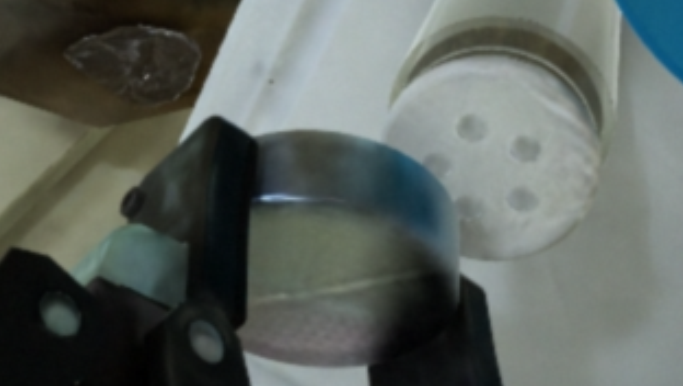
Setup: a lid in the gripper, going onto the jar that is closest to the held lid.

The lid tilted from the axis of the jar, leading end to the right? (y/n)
no
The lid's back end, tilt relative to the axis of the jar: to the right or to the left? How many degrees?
15.0° right
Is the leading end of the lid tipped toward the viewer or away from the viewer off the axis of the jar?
toward
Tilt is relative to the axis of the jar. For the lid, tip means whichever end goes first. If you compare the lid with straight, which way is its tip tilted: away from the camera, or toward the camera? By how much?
Toward the camera, 17.4 degrees
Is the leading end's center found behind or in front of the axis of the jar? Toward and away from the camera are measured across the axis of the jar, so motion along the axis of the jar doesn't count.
behind
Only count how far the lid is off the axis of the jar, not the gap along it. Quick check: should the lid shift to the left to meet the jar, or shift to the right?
It should shift to the right.
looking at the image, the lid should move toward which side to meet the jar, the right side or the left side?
the right side
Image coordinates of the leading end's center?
[319, 222]
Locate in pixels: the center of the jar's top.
[484, 170]
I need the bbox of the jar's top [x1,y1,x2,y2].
[377, 67, 598, 263]
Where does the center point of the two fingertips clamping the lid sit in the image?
[315, 226]
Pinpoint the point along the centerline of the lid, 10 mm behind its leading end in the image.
[314, 272]
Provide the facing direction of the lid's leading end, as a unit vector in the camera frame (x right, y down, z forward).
[0.11, -0.74, 0.66]
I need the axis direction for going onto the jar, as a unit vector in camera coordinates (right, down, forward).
[0.30, -0.44, 0.85]
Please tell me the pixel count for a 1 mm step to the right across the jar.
5.8
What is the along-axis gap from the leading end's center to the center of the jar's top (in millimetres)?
23.5
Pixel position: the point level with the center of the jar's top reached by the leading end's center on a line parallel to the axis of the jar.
[353, 157]
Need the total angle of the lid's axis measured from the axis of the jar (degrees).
22.8
